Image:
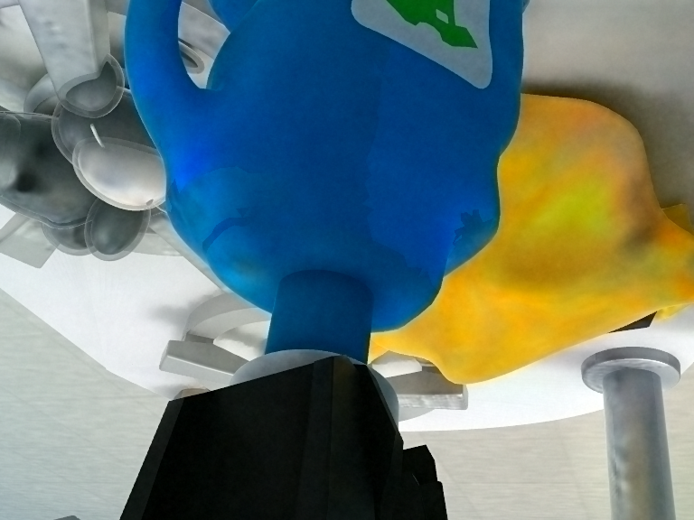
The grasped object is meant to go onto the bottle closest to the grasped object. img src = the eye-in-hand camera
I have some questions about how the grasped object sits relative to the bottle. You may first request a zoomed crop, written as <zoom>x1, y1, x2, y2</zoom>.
<zoom>140, 220, 440, 520</zoom>
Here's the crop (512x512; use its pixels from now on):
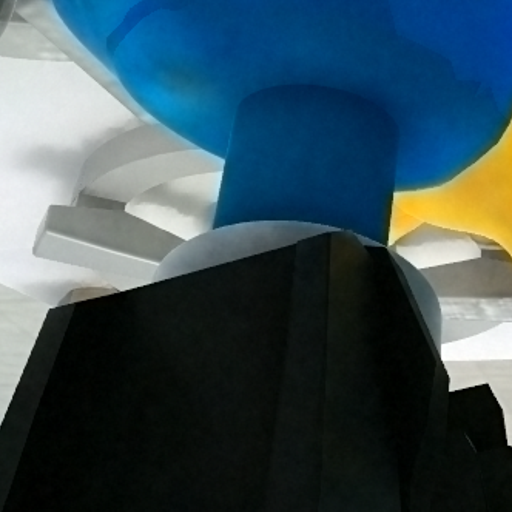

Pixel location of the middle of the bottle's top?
[298, 250]

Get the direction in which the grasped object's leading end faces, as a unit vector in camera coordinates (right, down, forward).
[0.07, -0.72, 0.69]

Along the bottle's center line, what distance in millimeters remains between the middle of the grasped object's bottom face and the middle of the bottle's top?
5 mm

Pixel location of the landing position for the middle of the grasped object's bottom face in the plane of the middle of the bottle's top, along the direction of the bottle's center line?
[303, 250]

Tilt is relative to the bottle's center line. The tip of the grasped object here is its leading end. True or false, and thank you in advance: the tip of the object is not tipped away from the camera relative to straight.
False

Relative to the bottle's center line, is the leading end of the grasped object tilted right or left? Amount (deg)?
left, 1°

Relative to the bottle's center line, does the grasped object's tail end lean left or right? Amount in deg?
right, 1°
